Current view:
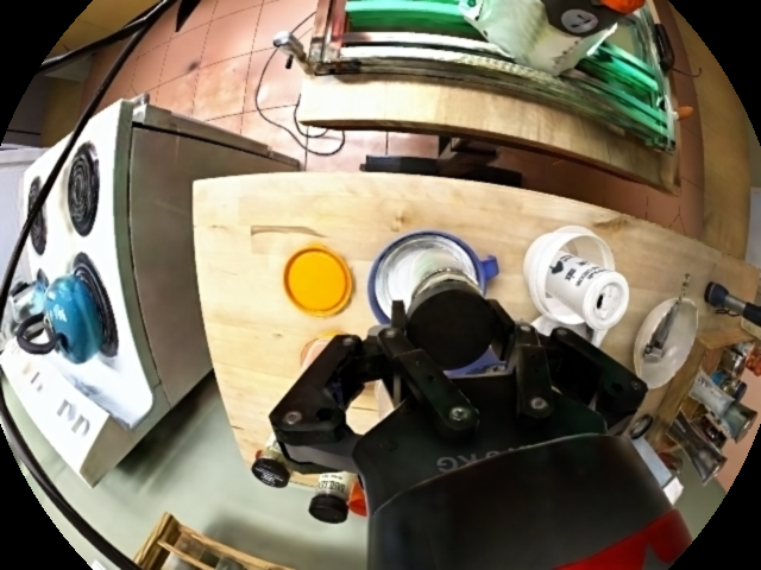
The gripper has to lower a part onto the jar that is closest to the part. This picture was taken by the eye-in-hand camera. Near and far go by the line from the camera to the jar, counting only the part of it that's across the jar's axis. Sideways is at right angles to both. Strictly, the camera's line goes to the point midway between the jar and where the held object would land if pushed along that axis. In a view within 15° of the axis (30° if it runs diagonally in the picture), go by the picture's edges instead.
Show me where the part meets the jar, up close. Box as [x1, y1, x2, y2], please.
[360, 240, 510, 390]
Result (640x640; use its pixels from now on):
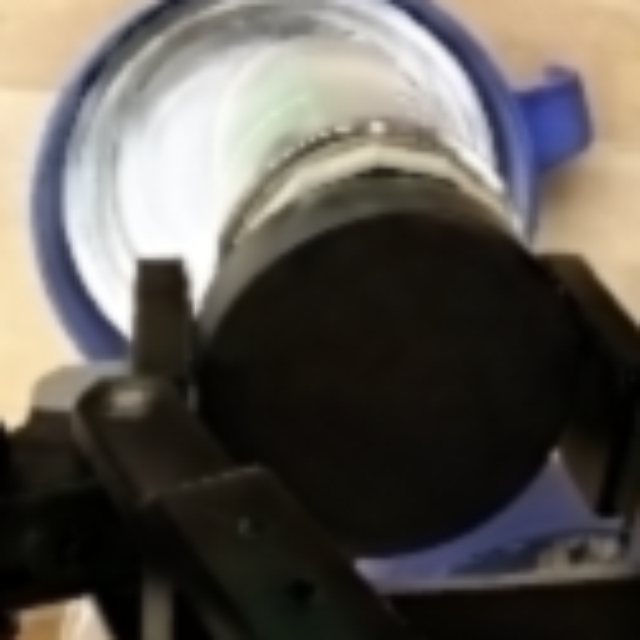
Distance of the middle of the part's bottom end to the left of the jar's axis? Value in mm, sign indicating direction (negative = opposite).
+3.7
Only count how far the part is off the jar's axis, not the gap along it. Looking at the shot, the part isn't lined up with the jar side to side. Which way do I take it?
Right
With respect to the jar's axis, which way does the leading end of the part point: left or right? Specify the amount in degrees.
Left, 2°
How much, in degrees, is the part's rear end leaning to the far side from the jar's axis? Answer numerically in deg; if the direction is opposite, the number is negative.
+2
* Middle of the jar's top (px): [384, 301]
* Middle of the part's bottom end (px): [375, 355]
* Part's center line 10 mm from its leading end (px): [389, 388]
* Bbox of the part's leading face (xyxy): [189, 175, 552, 512]
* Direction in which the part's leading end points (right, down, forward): [0.04, -0.30, 0.95]
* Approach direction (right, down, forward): [0.09, -0.28, 0.96]
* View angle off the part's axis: 28°
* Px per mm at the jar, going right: 6.8
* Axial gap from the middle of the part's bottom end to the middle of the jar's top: 17.4 mm
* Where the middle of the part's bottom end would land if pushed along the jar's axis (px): [359, 306]
